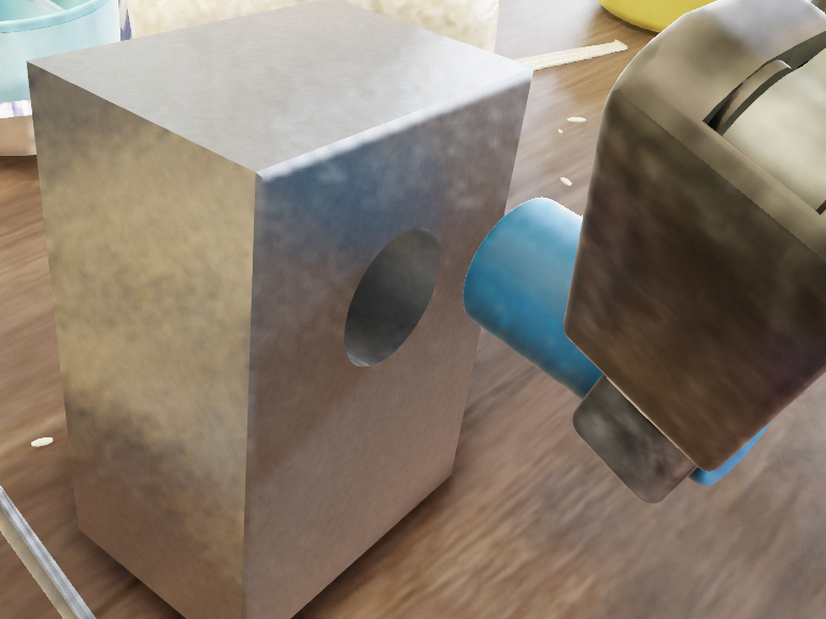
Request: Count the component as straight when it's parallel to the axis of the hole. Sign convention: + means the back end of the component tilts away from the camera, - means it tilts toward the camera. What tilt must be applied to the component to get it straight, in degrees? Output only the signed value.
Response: +6
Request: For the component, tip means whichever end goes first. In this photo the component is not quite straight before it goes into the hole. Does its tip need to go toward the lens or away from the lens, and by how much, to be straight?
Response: Toward the lens, 6°
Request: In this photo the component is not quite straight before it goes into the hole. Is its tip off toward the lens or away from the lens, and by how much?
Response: Away from the lens, 6°
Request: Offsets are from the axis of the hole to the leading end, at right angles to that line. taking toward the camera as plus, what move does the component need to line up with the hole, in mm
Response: +11.5 mm
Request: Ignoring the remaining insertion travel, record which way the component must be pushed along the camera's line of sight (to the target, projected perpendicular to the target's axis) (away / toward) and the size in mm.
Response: Toward, 11.5 mm
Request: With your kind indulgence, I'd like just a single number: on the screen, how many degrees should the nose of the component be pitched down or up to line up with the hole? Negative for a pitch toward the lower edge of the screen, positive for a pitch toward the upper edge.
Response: -8°
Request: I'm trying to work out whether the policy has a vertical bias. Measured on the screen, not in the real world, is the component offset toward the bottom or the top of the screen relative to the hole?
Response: Top
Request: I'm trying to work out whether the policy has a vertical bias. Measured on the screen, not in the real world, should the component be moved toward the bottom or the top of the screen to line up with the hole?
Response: Bottom
